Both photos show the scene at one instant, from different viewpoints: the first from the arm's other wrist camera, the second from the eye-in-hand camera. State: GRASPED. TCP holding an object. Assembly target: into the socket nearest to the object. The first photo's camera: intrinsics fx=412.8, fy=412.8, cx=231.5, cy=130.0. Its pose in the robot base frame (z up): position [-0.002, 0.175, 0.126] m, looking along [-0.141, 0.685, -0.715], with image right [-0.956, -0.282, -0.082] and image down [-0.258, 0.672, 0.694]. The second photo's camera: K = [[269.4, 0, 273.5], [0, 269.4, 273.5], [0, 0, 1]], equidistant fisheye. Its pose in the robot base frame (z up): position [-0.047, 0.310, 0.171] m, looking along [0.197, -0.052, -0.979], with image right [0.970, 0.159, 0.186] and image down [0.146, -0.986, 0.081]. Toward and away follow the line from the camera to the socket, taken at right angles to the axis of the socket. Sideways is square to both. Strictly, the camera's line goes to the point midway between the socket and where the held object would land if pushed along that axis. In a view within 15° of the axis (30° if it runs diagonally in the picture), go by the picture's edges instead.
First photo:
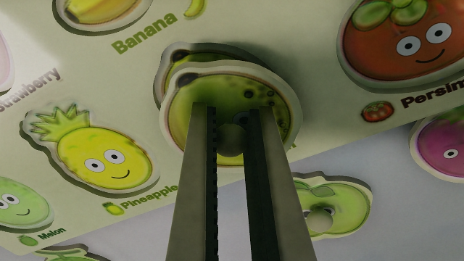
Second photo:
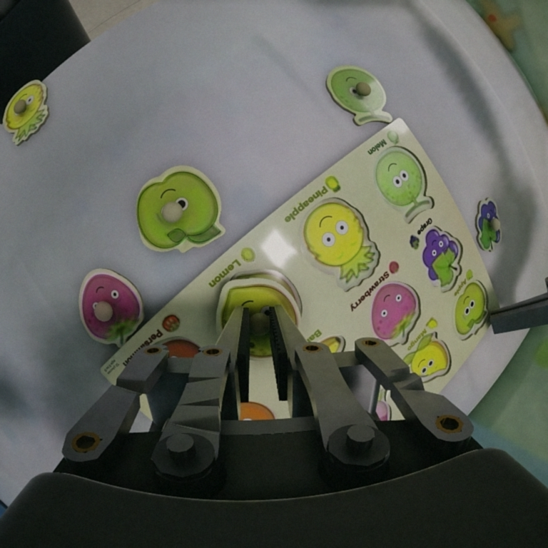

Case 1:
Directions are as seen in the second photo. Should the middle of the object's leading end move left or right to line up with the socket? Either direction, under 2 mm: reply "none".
Right
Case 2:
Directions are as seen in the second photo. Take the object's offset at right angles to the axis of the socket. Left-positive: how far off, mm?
6 mm
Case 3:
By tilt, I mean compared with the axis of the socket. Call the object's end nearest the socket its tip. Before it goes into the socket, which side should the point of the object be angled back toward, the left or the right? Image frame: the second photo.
It should be angled back toward the left.
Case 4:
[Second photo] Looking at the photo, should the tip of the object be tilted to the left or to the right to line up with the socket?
To the left.
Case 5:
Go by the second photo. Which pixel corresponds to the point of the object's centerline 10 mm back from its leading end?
(259, 325)
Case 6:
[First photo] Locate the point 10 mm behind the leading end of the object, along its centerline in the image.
(230, 139)
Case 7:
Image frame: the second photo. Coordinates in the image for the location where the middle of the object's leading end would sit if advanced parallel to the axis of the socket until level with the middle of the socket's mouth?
(256, 315)
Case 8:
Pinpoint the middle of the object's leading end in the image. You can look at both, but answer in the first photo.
(229, 119)
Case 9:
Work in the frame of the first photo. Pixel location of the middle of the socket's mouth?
(219, 100)
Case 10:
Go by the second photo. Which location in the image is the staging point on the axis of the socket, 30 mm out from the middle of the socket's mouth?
(272, 322)
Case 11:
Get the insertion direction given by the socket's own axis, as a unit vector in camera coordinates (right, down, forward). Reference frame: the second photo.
[-0.19, -0.08, 0.98]
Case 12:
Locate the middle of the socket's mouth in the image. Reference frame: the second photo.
(263, 310)
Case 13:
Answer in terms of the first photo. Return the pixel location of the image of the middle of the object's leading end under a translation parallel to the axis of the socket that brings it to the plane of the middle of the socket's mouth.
(232, 97)
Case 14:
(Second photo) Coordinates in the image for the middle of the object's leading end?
(258, 320)
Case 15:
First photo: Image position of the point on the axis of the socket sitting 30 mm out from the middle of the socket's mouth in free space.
(209, 159)
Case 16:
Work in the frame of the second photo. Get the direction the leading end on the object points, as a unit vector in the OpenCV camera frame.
[-0.08, -0.11, 0.99]
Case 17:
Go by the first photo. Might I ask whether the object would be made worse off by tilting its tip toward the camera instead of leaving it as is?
No
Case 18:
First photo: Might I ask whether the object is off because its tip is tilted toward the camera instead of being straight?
No
